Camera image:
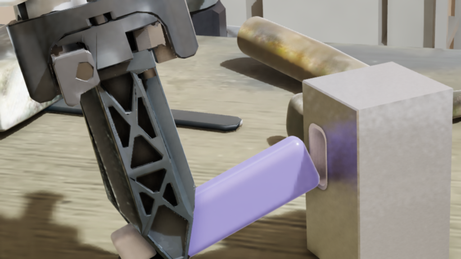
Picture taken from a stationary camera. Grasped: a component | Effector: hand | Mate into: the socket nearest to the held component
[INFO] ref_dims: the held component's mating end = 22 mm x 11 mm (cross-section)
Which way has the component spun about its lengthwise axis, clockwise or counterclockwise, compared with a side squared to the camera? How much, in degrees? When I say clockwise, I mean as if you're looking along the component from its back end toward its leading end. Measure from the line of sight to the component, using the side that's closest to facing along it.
23° clockwise
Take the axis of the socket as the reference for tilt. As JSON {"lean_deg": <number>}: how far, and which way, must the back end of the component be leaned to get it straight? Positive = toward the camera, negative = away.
{"lean_deg": 17}
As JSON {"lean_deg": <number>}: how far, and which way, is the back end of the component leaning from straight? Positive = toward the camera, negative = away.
{"lean_deg": -17}
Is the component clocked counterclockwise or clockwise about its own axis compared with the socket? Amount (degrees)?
7° counterclockwise
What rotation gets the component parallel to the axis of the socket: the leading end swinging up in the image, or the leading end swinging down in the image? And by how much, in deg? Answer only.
15° down
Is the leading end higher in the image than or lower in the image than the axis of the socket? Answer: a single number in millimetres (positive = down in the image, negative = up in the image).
-0.4
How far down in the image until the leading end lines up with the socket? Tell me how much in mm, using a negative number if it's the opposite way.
0.4
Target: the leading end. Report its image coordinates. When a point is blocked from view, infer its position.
[309, 157]
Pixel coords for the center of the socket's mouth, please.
[317, 156]
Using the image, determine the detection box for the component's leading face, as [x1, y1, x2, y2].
[297, 134, 322, 180]
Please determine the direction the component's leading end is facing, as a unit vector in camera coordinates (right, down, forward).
[0.87, -0.48, 0.11]
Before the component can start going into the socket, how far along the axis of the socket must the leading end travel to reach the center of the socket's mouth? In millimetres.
3.9 mm
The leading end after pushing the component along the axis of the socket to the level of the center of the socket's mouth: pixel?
[318, 155]
